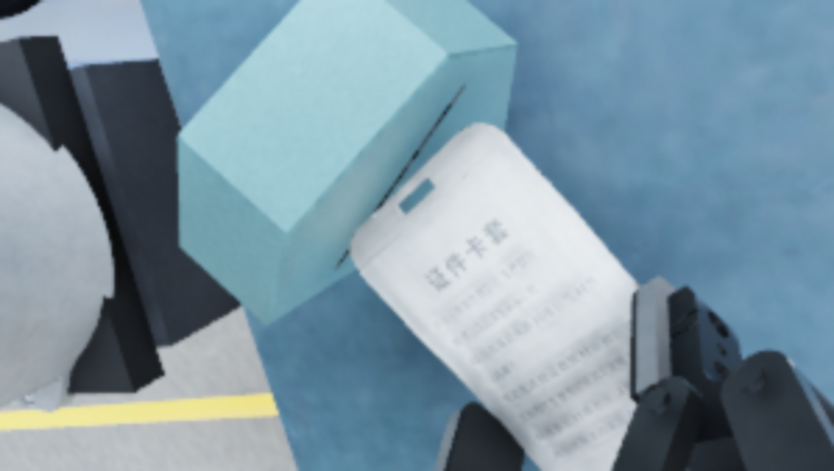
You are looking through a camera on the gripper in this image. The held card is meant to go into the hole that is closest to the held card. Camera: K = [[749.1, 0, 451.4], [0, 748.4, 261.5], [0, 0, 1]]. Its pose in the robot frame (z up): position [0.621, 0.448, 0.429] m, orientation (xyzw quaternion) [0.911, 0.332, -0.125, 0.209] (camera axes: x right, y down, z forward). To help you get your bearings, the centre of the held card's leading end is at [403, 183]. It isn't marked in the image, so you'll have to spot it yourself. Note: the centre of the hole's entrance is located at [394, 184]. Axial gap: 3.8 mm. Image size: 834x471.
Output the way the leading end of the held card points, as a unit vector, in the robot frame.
[-0.98, 0.16, 0.08]
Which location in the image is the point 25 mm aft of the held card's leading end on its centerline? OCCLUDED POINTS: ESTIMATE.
[472, 258]
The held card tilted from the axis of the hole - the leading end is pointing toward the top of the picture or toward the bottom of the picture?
up
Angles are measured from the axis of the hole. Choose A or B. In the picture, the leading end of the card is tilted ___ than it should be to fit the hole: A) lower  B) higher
B
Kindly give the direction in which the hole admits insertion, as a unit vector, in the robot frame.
[-1.00, 0.00, 0.00]
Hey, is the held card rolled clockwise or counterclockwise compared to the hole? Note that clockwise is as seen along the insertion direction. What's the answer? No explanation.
counterclockwise
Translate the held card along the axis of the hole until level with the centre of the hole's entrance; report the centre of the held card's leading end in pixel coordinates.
[392, 173]
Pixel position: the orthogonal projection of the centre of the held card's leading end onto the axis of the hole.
[405, 194]
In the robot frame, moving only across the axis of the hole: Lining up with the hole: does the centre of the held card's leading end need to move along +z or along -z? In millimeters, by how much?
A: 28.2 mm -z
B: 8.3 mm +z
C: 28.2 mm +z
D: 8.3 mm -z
D
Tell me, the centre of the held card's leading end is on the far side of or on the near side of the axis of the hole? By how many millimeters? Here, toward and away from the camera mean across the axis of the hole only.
Hard to tell from this view: probably between 19.0 mm to the near side and 4.0 mm to the near side. I'd look again from closer, or from another side.
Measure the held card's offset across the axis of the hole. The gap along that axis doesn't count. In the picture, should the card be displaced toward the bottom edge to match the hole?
Yes
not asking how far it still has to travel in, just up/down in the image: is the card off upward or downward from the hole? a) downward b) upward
b
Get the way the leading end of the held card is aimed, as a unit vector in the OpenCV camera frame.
[-0.67, -0.74, -0.06]
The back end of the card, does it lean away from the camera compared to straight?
Yes
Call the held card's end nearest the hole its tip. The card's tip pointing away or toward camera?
toward
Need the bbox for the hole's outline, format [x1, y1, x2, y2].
[341, 94, 457, 262]
